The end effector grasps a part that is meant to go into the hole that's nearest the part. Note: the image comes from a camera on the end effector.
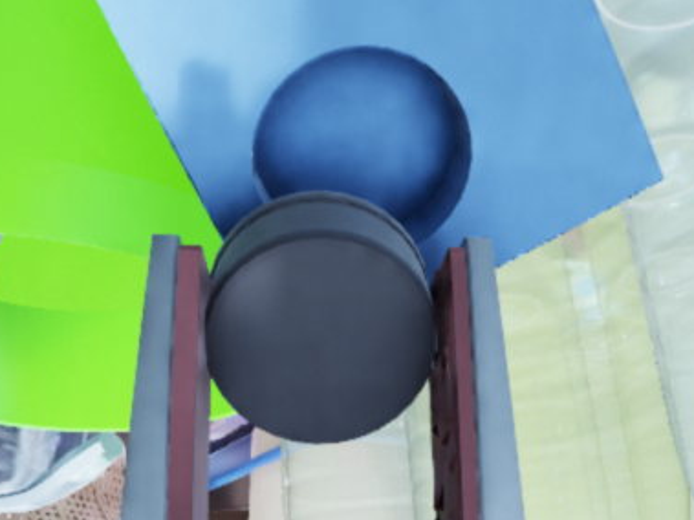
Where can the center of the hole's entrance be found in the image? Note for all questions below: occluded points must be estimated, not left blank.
(363, 156)

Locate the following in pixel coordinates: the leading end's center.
(318, 293)

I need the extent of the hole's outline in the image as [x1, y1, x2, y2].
[252, 46, 471, 260]

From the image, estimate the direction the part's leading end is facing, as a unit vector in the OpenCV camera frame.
[-0.04, -0.14, 0.99]

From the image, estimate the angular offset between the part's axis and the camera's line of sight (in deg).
21.9

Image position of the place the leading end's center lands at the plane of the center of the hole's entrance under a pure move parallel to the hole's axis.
(316, 282)

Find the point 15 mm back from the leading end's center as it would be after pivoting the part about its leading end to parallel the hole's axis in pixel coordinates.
(326, 332)

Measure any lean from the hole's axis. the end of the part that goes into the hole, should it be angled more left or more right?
left

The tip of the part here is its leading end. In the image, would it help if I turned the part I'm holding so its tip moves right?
No

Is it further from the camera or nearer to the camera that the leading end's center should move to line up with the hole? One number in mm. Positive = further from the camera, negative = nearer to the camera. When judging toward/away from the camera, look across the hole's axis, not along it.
-17

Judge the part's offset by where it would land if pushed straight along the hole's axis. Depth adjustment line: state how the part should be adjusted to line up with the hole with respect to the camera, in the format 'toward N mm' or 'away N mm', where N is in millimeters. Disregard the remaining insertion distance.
toward 17 mm
